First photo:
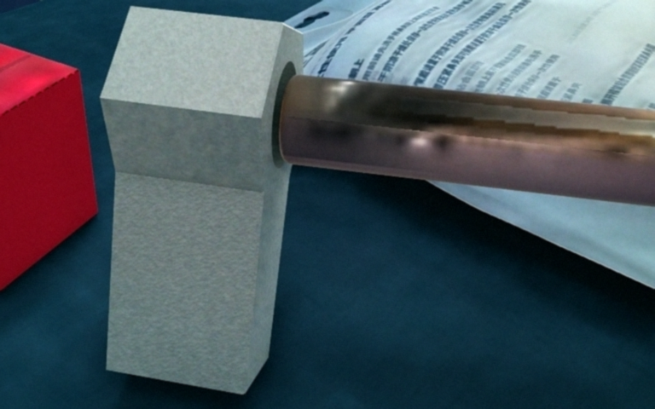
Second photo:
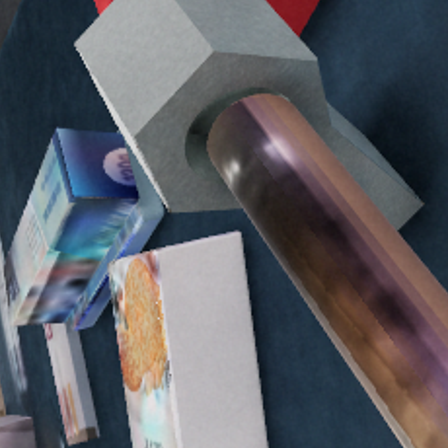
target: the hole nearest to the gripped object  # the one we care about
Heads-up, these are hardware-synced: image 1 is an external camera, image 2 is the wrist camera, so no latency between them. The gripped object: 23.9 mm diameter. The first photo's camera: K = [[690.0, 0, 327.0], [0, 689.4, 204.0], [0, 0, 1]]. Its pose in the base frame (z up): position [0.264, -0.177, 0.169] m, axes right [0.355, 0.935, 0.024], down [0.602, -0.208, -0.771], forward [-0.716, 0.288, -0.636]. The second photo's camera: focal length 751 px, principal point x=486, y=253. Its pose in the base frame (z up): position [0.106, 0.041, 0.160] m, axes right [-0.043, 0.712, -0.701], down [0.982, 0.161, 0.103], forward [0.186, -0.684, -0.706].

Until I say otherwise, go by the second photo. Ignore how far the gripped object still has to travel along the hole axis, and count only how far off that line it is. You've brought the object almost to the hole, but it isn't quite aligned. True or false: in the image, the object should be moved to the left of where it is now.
True
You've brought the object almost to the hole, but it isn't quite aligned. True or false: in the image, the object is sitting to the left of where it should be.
False
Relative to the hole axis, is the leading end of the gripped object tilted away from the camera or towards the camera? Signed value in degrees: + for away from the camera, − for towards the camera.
0.9
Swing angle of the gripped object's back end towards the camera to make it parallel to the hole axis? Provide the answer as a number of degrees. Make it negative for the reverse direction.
-0.9
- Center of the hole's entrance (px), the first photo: x=285, y=115
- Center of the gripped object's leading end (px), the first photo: x=288, y=118
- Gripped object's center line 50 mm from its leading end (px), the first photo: x=476, y=139
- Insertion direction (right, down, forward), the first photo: [-0.98, -0.14, 0.13]
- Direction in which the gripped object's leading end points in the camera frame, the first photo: [-0.98, -0.12, 0.13]
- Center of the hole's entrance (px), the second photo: x=243, y=137
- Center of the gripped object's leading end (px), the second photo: x=253, y=133
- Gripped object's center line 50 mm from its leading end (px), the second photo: x=354, y=269
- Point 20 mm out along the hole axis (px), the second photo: x=280, y=188
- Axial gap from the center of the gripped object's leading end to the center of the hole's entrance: 0.4 mm
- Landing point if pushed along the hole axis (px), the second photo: x=252, y=132
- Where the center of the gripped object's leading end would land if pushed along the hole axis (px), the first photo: x=286, y=118
